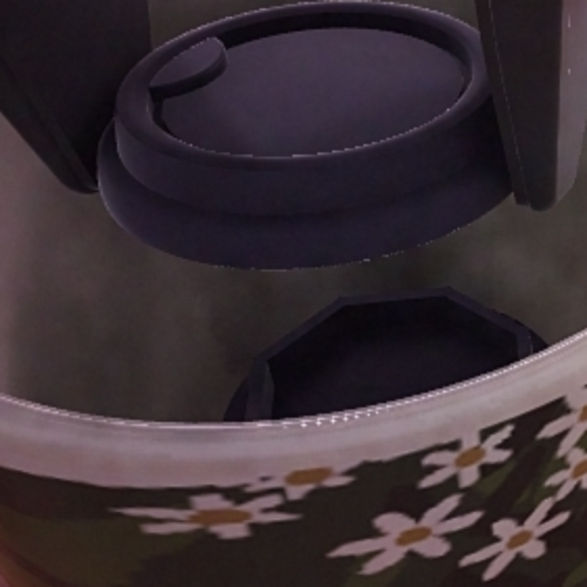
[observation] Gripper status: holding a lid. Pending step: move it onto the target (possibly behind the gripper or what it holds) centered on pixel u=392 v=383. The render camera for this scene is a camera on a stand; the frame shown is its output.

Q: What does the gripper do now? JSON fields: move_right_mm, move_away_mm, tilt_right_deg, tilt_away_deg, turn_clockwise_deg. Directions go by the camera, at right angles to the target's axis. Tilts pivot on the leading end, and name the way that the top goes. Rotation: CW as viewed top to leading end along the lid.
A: {"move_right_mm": 1.3, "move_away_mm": 2.3, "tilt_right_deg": -2, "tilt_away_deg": -5, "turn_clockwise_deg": 0}
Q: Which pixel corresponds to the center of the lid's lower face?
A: (326, 151)
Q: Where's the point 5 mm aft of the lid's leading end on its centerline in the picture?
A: (317, 99)
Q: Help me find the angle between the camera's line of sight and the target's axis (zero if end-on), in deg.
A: 47°
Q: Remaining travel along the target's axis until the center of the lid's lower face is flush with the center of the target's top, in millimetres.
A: 30.3 mm
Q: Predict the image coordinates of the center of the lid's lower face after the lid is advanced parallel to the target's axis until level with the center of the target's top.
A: (382, 401)
